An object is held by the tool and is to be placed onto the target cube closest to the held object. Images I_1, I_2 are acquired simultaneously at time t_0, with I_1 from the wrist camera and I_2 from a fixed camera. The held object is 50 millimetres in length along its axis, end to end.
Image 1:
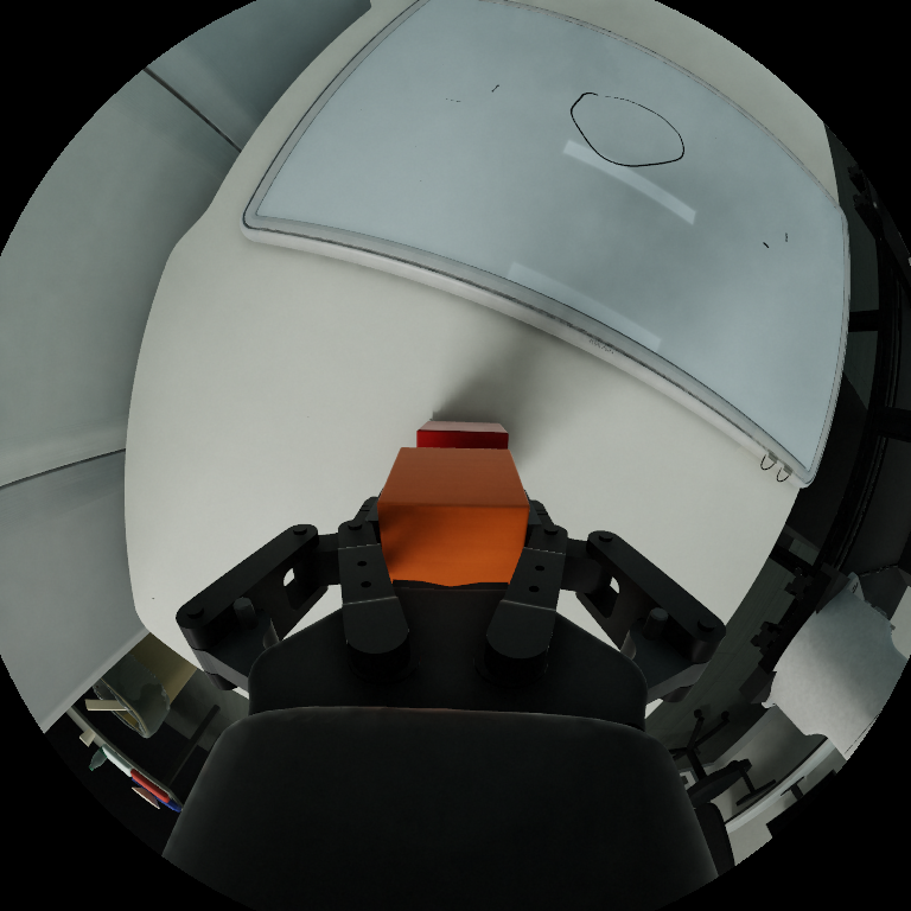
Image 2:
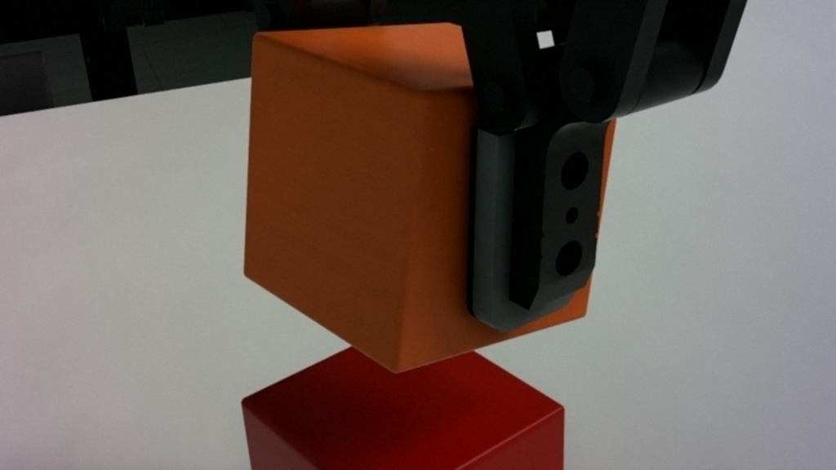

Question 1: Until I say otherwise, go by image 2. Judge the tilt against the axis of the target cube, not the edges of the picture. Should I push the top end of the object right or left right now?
Left

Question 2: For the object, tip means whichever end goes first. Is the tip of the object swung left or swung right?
It's swung left.

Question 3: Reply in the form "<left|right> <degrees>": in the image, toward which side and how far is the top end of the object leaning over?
right 8

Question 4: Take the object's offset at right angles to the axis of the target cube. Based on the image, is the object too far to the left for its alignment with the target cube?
No

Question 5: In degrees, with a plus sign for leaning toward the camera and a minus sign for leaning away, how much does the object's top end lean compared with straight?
-8°
